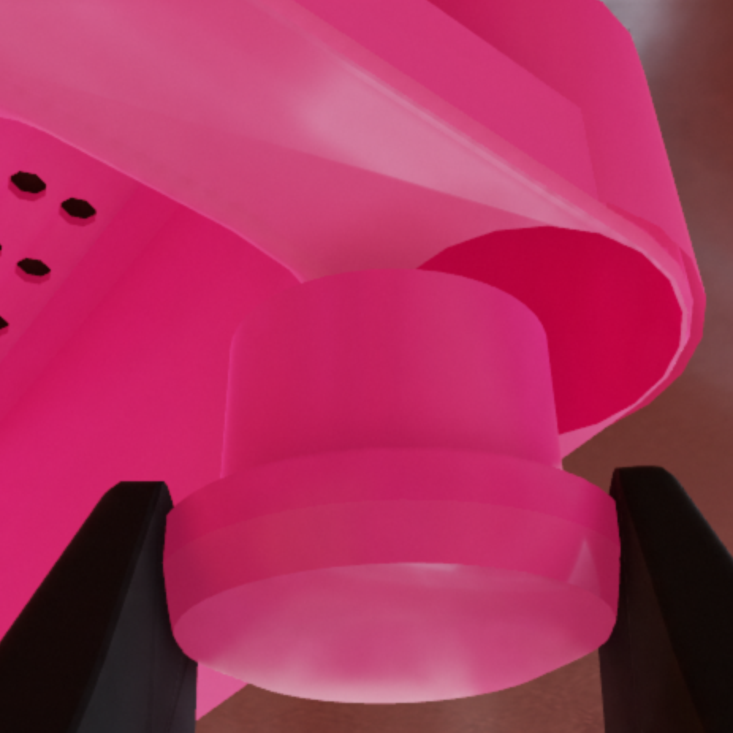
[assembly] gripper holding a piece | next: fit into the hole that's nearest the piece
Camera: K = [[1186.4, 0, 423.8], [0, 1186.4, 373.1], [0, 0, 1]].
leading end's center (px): (389, 356)
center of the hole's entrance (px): (528, 342)
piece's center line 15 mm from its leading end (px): (394, 561)
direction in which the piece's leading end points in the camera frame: [-0.03, -0.88, 0.48]
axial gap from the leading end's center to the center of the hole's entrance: 7.0 mm
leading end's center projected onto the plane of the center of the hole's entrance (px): (388, 286)
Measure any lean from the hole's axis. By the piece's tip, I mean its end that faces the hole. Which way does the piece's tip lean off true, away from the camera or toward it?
Toward
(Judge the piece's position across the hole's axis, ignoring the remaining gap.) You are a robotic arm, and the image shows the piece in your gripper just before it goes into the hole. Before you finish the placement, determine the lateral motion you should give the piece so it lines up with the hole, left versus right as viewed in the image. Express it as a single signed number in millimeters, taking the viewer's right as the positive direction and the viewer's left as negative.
+10.3 mm
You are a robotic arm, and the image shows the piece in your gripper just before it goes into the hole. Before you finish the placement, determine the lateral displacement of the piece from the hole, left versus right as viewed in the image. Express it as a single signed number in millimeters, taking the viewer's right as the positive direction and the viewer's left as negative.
-10.3 mm
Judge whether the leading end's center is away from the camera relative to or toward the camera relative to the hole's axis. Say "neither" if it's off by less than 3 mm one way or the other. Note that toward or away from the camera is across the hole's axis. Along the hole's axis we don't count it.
toward
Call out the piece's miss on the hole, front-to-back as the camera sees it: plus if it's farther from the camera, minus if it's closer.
-7.2 mm
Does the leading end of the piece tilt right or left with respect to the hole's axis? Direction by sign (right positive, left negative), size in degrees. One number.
1
